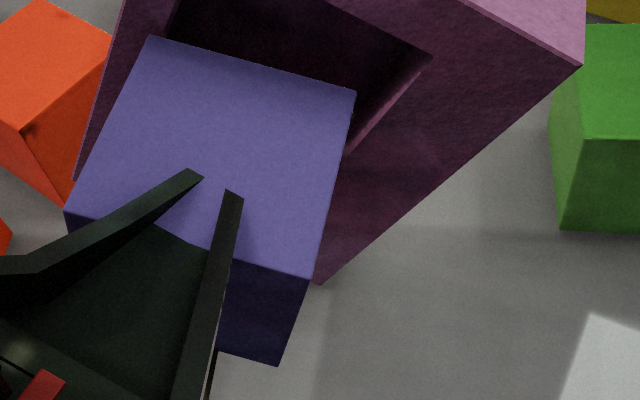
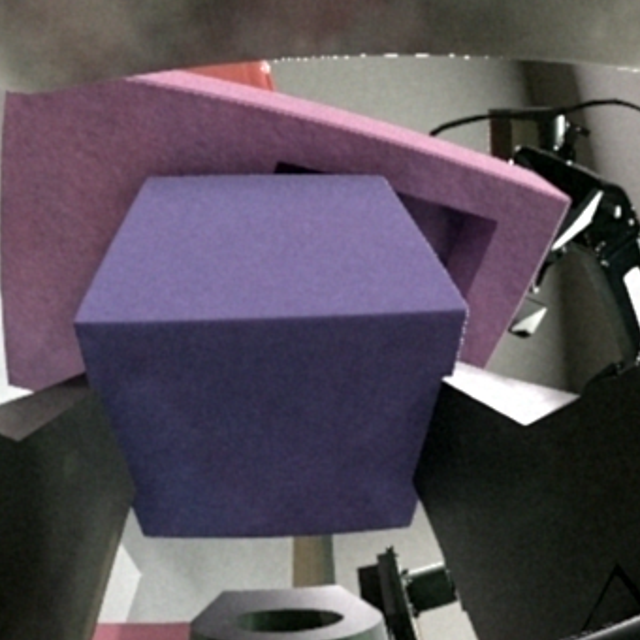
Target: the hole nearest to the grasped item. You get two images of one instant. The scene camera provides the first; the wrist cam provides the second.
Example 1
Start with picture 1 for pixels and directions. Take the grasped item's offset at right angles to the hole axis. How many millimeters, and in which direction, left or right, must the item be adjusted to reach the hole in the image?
3 mm, right
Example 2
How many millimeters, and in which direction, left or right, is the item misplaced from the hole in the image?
3 mm, left
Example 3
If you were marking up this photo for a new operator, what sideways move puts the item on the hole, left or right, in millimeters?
Right, 3 mm
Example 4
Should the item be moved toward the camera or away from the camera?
toward the camera
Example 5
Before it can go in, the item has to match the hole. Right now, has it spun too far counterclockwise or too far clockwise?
counterclockwise
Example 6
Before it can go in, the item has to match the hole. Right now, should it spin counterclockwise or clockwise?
clockwise
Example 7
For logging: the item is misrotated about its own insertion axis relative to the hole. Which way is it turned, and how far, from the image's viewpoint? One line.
counterclockwise 14 degrees
